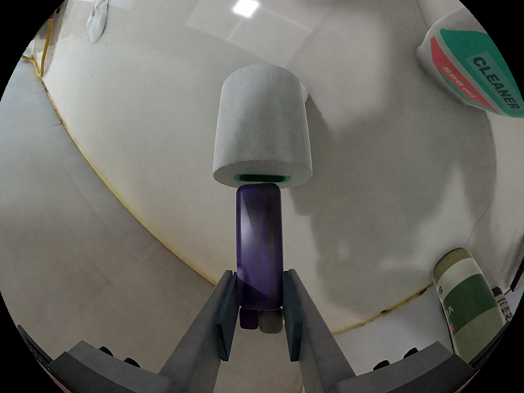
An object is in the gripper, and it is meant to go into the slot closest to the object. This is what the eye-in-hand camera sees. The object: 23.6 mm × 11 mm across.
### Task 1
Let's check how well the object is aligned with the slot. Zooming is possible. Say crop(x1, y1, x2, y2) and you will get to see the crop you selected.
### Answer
crop(150, 110, 370, 330)
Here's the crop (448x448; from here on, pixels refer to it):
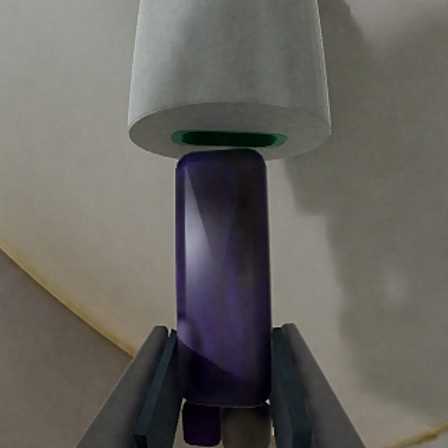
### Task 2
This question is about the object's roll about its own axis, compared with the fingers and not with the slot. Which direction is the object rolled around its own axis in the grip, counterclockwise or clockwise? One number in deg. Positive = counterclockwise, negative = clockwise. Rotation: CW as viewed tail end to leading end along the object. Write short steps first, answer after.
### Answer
Across its leading end, its midline runs from [183, 154] to [259, 148]
Square in the fingers, that would run from [182, 152] to [259, 150]
So it's rolled about 10° counterclockwise
Final answer: 10
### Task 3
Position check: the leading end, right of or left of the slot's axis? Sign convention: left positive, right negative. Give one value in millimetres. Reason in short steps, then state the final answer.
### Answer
Leading end at [220, 151], slot at [229, 139]
Gap along the axis ≈ 2.2 mm
Pushed straight in, it lands at [220, 143]
Its miss has a component of 8.3 px left
Scale that way ≈ 3.87 px/mm
Offset = 8.3 / 3.87 = 2.1 mm
Final answer: 2.1
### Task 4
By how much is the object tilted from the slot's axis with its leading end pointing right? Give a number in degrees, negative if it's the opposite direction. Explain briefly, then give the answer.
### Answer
Leading end at [220, 151]
50 mm back along its center line: [224, 345]
If it were straight, that would be at [221, 345]
The difference has a component of 3.5 px right
At about 4.0 px/mm, that's 3.5 / 4.0 = 0.9 mm
Its tail end leans asin(0.9 / 50) = 1° that way, so its leading end points left
Final answer: -1
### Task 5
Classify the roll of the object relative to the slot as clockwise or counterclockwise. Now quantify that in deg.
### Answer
counterclockwise, 18°
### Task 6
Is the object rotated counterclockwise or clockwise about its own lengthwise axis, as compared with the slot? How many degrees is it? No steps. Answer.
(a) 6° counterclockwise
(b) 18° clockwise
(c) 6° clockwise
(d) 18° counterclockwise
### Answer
d
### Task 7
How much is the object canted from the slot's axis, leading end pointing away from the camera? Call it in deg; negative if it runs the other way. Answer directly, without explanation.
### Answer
1
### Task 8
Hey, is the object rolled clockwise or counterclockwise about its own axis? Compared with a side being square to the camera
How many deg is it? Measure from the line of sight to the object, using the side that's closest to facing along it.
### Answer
counterclockwise, 11°
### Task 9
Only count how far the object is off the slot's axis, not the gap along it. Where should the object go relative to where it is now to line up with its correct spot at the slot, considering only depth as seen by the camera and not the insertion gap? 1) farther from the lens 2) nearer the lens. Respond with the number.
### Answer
2
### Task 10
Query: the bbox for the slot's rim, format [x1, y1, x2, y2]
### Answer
[180, 131, 277, 147]
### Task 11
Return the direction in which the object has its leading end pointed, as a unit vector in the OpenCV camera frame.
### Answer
[-0.02, -0.98, 0.21]
